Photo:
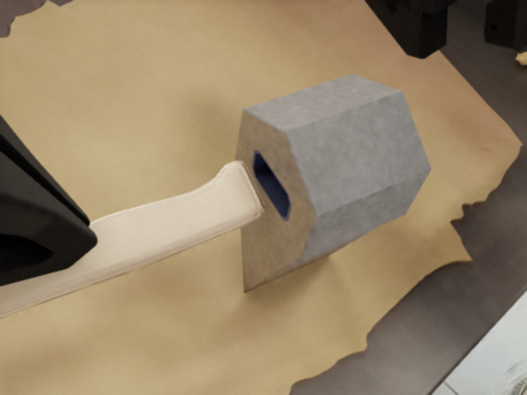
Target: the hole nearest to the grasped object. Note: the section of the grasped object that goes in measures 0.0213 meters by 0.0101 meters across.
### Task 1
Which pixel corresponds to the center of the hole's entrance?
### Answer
[270, 185]
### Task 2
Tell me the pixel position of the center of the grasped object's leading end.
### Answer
[254, 187]
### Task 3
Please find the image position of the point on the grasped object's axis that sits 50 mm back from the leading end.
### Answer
[115, 240]
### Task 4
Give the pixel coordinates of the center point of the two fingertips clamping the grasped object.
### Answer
[78, 242]
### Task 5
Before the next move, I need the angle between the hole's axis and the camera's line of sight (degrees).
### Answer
66 deg
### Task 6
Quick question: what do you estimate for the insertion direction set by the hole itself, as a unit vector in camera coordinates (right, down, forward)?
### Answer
[0.86, -0.33, 0.38]
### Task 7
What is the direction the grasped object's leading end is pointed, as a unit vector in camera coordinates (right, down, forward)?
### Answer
[0.89, -0.34, 0.31]
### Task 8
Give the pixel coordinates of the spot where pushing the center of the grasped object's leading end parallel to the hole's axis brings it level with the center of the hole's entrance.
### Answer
[267, 182]
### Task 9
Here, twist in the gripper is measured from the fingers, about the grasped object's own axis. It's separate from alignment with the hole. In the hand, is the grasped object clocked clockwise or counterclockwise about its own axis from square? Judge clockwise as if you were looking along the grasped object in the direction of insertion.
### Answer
Clockwise
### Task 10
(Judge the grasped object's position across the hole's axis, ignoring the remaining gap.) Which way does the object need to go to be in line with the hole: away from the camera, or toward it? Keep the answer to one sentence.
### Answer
It needs to go toward the camera.
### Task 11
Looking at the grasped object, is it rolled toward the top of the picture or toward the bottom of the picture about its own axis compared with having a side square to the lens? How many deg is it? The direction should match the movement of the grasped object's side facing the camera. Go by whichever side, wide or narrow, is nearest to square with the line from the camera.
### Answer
Up, 14 deg
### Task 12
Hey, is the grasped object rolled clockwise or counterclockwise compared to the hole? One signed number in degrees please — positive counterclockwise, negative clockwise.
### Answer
-17
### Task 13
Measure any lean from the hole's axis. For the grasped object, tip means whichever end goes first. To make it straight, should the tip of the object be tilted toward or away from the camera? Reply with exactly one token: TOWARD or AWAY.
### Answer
AWAY
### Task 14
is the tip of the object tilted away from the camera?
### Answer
no
